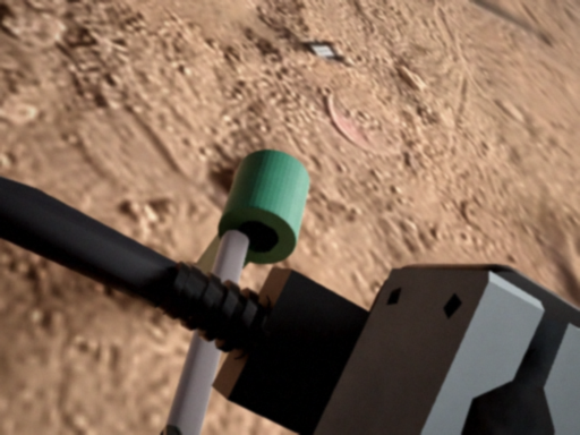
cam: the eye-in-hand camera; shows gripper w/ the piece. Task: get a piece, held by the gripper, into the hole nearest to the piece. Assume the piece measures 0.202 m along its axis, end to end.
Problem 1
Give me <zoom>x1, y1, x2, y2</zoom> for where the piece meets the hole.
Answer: <zoom>160, 190, 310, 340</zoom>
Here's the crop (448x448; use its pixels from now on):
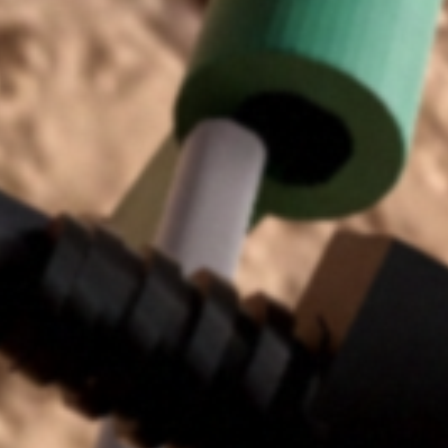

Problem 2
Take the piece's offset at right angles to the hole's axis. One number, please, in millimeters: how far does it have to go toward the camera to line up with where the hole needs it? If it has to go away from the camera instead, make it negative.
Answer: +3.4 mm

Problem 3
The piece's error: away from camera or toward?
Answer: Away from the camera.

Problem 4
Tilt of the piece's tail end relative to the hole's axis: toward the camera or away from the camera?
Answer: toward

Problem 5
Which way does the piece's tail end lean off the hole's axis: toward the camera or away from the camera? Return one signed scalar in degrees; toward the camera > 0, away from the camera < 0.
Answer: +4

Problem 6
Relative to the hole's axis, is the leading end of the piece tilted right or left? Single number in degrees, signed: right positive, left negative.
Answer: -1
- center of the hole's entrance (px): [288, 140]
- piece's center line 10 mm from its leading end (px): [209, 206]
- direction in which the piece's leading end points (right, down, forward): [0.12, -0.64, 0.76]
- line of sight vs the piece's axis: 43°
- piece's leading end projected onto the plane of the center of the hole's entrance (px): [227, 141]
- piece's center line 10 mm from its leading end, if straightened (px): [206, 209]
